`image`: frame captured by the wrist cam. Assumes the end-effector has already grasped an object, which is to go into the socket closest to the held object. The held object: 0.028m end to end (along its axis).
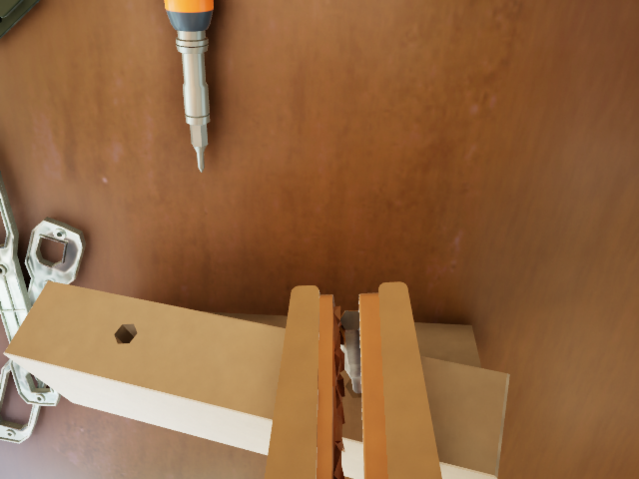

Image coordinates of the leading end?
(358, 389)
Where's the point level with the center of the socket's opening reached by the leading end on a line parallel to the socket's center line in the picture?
(361, 399)
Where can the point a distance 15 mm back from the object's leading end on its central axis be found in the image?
(355, 356)
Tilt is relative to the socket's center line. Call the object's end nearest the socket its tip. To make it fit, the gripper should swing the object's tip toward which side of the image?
Right
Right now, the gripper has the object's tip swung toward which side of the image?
Left
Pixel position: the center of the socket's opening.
(359, 385)
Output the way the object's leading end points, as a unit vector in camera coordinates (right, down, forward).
[0.09, 0.59, 0.80]
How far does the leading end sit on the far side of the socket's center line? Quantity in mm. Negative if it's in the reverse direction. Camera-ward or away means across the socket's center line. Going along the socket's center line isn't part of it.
-2.9
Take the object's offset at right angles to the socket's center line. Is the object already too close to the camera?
Yes
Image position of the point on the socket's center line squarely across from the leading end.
(356, 374)
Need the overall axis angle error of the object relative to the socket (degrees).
4
